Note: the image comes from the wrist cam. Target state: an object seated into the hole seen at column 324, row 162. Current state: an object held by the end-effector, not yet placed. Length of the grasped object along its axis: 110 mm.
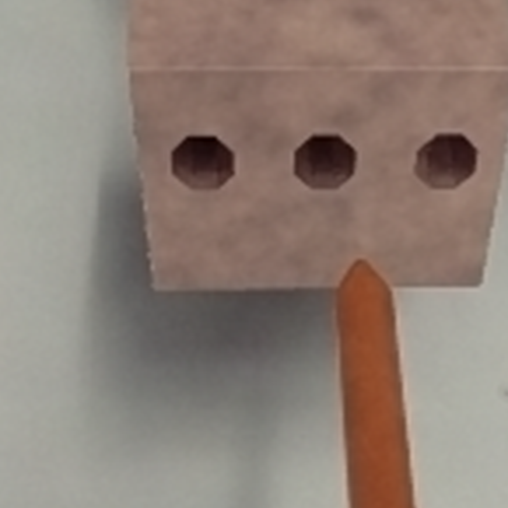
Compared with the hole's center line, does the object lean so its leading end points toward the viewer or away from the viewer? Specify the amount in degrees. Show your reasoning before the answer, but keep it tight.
Leading end at [360, 269]
30 mm back along its center line: [375, 443]
If it were straight, that would be at [375, 478]
The difference has a component of 31.4 px toward the viewer
At about 6.22 px/mm, that's 31.4 / 6.22 = 5.0 mm
Its rear end leans asin(5.0 / 30) = 10° that way, so its leading end points away from the viewer
Answer: Away, 10°
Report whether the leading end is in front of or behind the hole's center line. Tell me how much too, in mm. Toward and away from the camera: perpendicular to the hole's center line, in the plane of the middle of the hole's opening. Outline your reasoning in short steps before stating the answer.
Leading end at [360, 269], hole at [324, 162]
Gap along the axis ≈ 23.9 mm
Pushed straight in, it lands at [350, 123]
Its miss has a component of 36.3 px toward the viewer
Scale that way ≈ 7.13 px/mm
Offset = 36.3 / 7.13 = 5.1 mm
Answer: In front, 5.1 mm
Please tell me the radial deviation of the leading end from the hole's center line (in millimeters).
6.2 mm
